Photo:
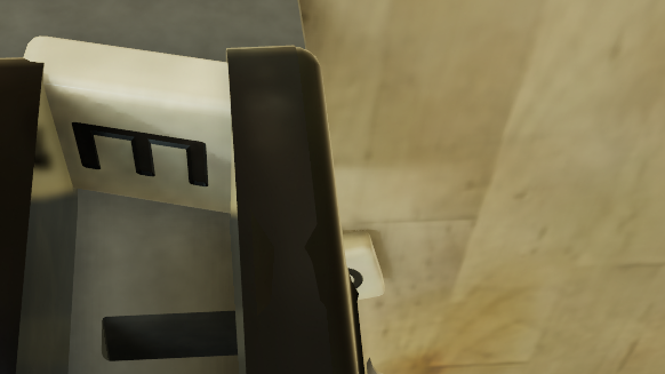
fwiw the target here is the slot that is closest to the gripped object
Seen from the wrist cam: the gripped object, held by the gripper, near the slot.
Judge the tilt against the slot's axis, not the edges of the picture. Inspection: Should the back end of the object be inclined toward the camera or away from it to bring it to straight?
The back end should be inclined 9° away from the camera.

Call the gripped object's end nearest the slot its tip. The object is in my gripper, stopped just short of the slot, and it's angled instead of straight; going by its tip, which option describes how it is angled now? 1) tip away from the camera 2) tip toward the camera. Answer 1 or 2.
1

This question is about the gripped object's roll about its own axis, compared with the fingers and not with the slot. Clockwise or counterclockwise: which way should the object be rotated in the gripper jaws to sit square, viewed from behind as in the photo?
Counterclockwise

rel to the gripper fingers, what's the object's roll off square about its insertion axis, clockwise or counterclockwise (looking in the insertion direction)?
clockwise

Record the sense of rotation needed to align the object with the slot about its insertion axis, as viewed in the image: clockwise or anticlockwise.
anticlockwise

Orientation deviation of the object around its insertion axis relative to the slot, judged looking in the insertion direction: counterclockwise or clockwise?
clockwise

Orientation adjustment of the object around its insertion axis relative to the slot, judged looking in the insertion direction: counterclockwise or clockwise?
counterclockwise

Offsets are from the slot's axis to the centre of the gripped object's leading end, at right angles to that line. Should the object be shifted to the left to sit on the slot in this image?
No

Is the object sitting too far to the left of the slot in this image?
Yes

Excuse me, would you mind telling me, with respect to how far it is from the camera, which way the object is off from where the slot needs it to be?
Too far from the camera
